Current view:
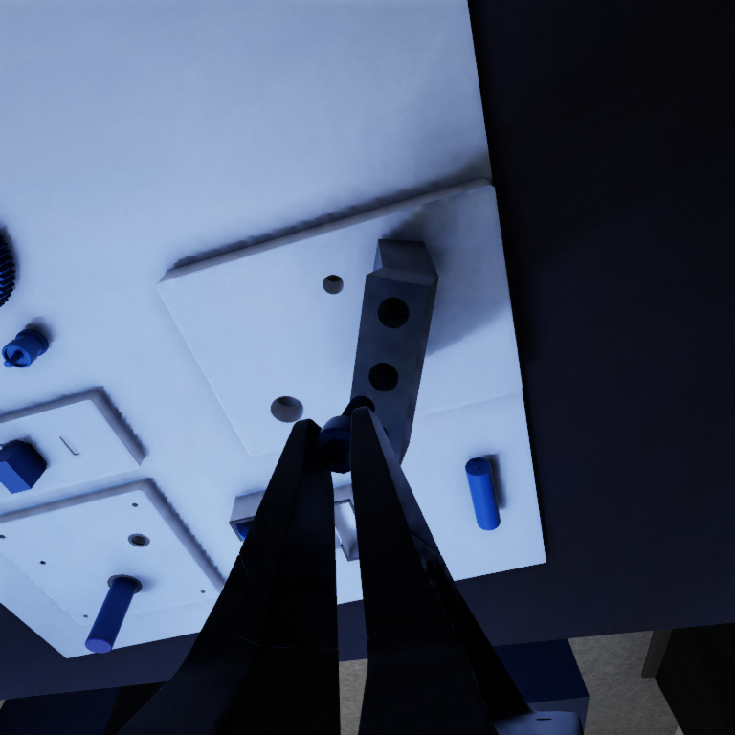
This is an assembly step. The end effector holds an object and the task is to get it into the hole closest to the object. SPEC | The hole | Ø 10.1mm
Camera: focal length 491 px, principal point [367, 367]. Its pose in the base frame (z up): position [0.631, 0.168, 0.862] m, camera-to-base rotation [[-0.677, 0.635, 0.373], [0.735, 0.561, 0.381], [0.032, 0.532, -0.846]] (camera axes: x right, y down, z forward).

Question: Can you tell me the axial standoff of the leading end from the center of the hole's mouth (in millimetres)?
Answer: 19.4 mm
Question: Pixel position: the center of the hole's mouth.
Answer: [383, 377]
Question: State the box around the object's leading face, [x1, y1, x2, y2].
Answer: [348, 395, 375, 420]
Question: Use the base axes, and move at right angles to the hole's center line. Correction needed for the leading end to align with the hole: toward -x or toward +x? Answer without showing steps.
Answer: -x
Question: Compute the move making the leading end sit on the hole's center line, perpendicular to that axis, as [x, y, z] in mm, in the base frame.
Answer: [-4.2, -0.9, -0.3]
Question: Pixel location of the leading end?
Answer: [362, 407]
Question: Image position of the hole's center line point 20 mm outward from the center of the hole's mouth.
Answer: [368, 397]
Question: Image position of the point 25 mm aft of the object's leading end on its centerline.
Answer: [340, 445]
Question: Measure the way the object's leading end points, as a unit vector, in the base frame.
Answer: [0.02, 0.34, -0.94]
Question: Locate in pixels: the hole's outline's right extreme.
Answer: [398, 378]
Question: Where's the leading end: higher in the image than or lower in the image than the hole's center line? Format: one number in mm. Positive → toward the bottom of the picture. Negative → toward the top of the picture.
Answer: 3.6
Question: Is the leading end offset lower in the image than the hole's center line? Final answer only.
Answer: Yes
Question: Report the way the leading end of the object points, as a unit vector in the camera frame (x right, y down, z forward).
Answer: [0.20, -0.30, 0.93]
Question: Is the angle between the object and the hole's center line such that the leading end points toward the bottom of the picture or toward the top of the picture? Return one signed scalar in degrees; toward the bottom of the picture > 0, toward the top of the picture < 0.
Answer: -1
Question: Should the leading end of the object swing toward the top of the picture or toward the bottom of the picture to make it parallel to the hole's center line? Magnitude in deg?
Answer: Down, 1°
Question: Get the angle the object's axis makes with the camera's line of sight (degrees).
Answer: 26°
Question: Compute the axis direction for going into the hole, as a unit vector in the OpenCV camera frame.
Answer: [0.24, -0.28, 0.93]
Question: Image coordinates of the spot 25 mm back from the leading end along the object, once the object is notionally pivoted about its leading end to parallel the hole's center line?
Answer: [336, 443]
